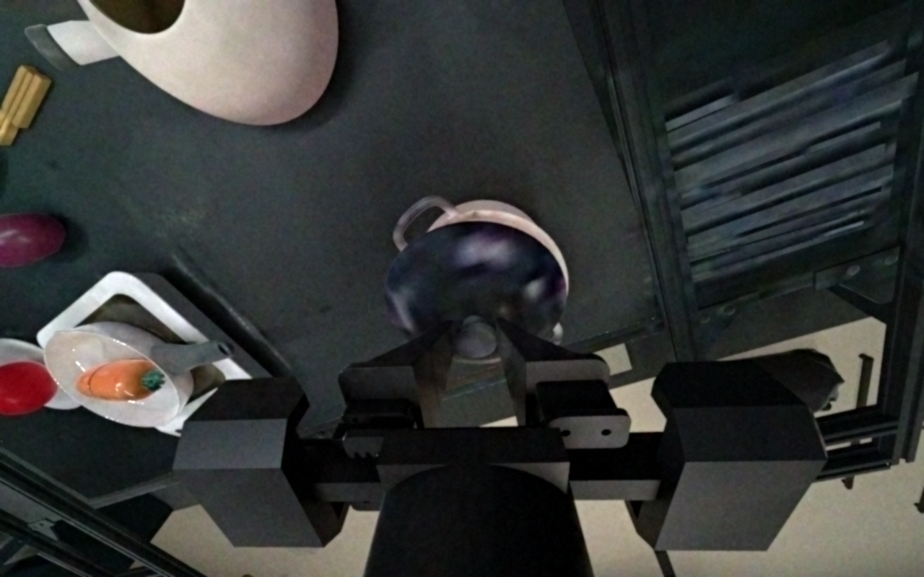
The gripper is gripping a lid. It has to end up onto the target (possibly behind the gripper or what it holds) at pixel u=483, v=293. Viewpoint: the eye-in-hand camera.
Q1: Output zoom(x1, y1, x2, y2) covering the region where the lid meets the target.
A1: zoom(350, 180, 650, 480)
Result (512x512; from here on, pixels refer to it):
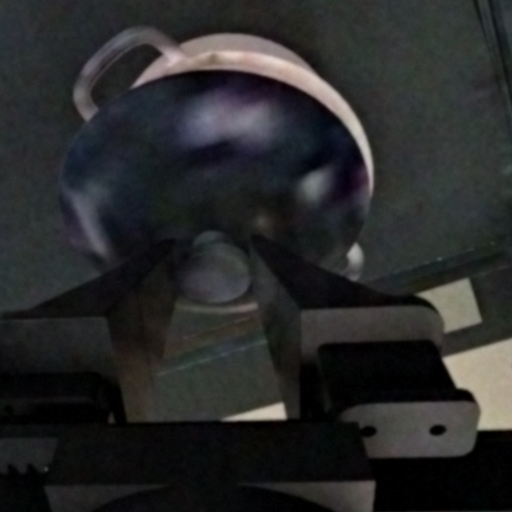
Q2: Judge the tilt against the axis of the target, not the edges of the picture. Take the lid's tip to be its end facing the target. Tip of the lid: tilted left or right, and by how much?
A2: Left by 2°
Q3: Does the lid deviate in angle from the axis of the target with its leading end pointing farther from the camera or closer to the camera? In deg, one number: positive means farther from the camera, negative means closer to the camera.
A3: -10
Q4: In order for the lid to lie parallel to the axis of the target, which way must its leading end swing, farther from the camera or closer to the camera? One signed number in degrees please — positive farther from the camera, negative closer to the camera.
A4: 10
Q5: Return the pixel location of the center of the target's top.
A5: (228, 192)
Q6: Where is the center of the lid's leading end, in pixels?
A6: (212, 209)
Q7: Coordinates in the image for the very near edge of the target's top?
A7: (230, 50)
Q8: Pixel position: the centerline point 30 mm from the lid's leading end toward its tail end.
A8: (213, 267)
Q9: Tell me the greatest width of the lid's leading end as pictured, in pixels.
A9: 309 px
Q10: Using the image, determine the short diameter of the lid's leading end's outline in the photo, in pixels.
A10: 238 px
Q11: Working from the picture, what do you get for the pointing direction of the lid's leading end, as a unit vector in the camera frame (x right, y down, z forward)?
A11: [0.02, -0.61, 0.80]
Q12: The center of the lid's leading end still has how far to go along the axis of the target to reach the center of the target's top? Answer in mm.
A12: 11.8 mm
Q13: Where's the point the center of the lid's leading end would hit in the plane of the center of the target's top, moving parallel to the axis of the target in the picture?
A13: (213, 194)
